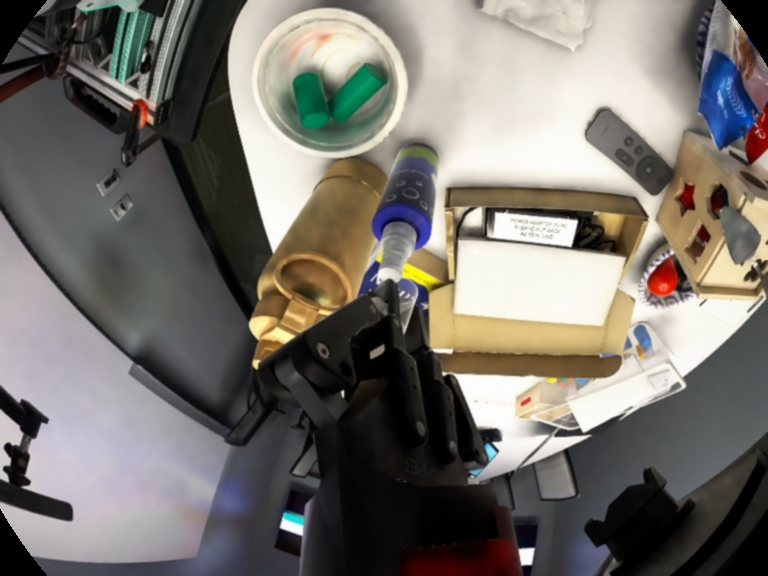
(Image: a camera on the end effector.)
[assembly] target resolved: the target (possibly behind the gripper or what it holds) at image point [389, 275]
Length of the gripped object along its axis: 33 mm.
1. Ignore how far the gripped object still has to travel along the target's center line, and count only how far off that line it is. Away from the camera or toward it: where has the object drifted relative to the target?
Toward it

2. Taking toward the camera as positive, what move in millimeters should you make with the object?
-7.3 mm

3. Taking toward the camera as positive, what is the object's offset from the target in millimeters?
7.3 mm

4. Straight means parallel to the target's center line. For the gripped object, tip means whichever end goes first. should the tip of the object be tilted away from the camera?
no

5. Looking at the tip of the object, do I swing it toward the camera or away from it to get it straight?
Toward

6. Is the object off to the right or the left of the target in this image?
The right

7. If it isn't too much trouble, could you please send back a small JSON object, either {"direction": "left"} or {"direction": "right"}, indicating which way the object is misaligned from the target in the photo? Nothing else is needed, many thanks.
{"direction": "right"}
